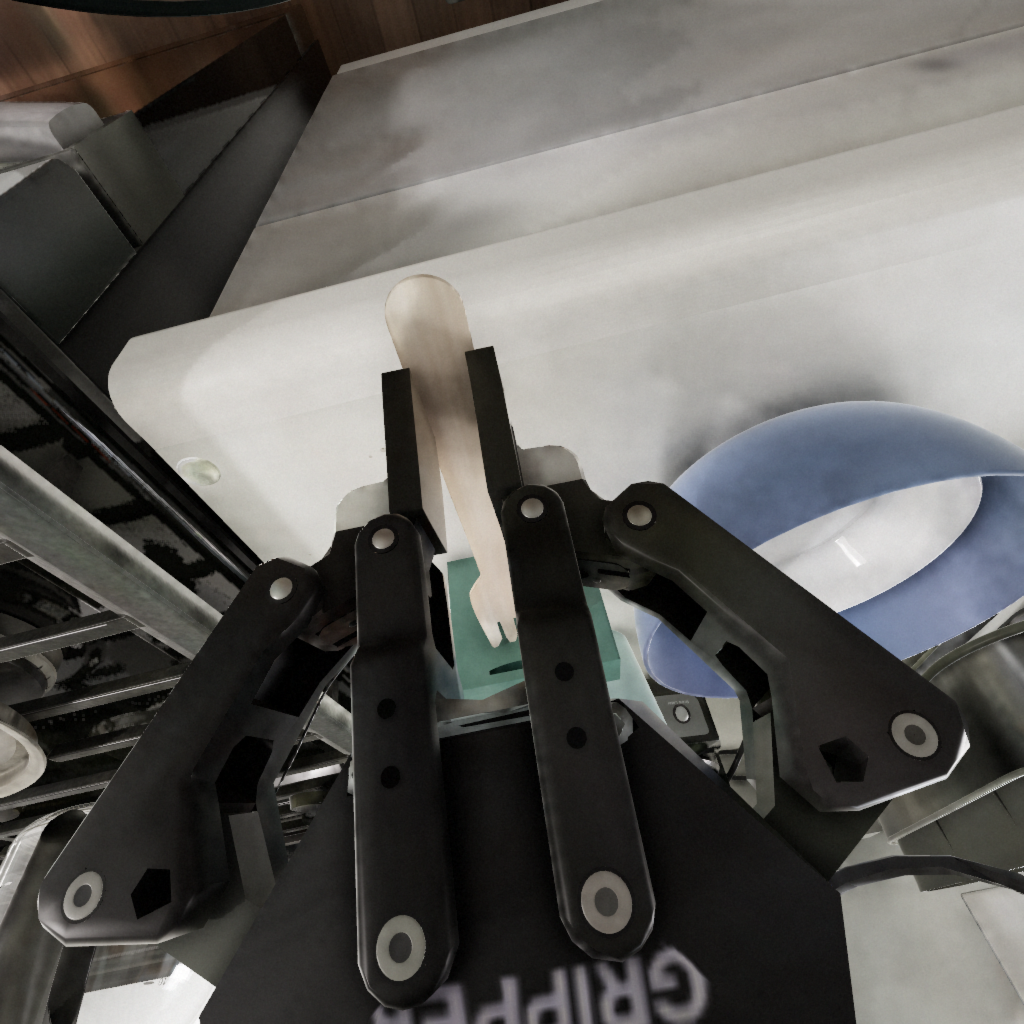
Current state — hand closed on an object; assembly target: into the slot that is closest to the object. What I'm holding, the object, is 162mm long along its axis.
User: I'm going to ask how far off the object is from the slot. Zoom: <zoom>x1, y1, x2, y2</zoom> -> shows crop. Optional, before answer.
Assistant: <zoom>440, 470, 660, 690</zoom>
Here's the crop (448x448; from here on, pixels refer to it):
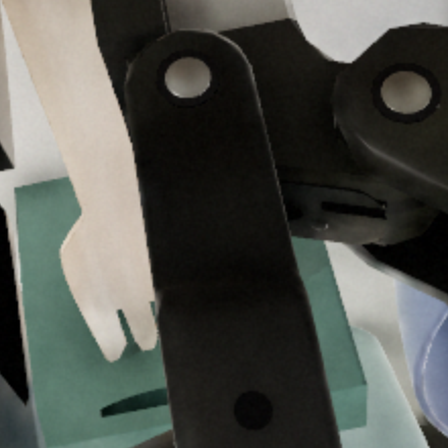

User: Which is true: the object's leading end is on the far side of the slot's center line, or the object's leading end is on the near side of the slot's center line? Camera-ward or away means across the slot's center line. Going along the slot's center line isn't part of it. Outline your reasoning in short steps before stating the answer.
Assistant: Leading end at (164, 345), slot at (164, 396)
Gap along the axis ≈ 2.3 mm
Pushed straight in, it lands at (166, 350)
Its miss has a component of 43.0 px to the far side
Scale that way ≈ 4.35 px/mm
Offset = 43.0 / 4.35 = 9.9 mm
Final answer: Far side

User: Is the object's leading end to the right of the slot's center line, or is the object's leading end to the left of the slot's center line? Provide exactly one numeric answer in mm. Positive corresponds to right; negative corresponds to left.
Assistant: +3.2

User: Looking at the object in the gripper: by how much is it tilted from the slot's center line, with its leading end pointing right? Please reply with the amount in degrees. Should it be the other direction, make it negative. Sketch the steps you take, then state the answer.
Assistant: Leading end at (164, 345)
50 mm back along its center line: (128, 219)
If it were straight, that would be at (127, 218)
The difference has a component of 0.1 px right
At about 5.59 px/mm, that's 0.1 / 5.59 = 0.0 mm
Its tail end leans asin(0.0 / 50) = 0° that way
Final answer: 0
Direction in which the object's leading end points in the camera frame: [0.15, 0.64, 0.75]
